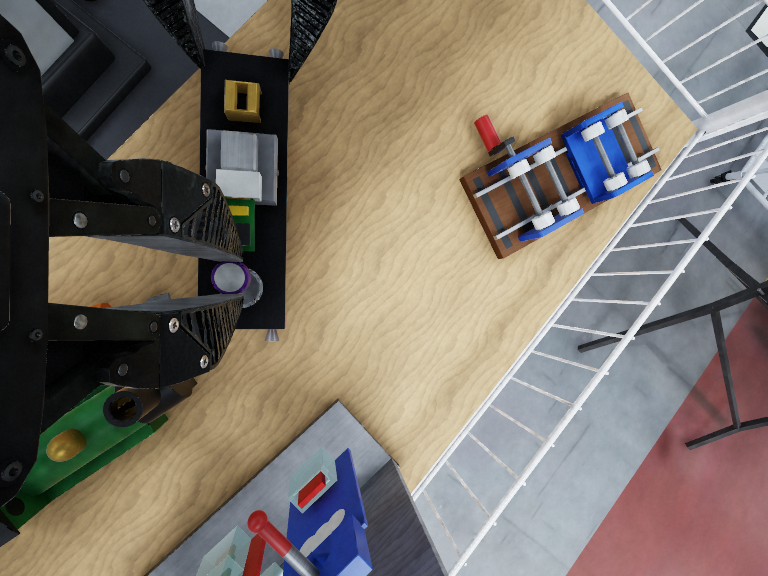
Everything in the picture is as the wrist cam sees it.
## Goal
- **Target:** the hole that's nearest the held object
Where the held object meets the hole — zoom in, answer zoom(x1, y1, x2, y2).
zoom(200, 220, 300, 320)
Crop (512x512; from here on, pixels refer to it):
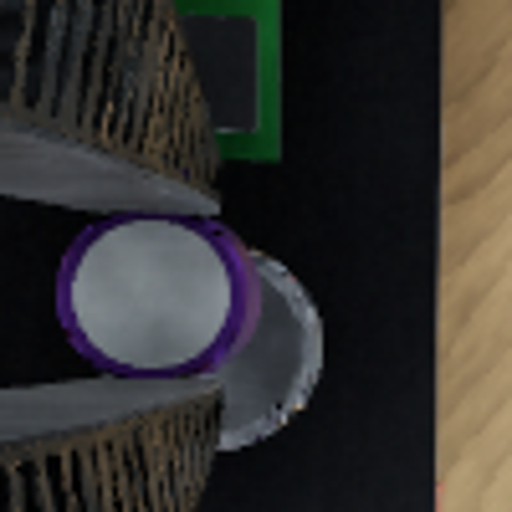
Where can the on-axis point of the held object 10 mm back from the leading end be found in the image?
(151, 294)
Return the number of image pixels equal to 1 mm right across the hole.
9.6
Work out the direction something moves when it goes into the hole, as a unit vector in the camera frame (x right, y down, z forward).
[-0.18, -0.01, 0.98]
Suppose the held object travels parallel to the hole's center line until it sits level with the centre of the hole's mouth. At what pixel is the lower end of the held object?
(192, 297)
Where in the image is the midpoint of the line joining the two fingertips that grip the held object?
(173, 294)
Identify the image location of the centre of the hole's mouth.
(207, 346)
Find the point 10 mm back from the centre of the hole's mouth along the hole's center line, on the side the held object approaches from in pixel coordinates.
(189, 347)
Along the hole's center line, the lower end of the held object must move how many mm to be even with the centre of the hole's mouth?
Unclear when looking along the axis: roughly 0 to 24 mm. A look from the side would settle it.
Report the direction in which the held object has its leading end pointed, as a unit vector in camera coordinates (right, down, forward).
[-0.18, -0.01, 0.98]
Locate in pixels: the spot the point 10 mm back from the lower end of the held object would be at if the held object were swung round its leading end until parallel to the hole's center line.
(151, 294)
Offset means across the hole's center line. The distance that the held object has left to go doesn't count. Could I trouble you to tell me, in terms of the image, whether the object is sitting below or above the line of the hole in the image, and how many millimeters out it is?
Above, 5.4 mm
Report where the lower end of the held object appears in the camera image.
(171, 295)
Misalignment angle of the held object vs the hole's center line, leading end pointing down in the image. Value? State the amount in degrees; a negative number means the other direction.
0.1
